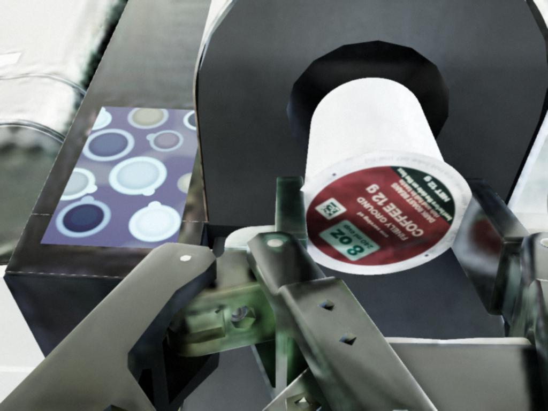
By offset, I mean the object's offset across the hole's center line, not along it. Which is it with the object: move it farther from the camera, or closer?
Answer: Move it farther from the camera, 4 mm.
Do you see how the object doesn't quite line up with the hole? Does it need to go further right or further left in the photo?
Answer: It needs to go further right.
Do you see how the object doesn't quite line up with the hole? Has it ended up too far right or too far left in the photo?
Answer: It's ended up too far left.
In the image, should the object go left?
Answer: No
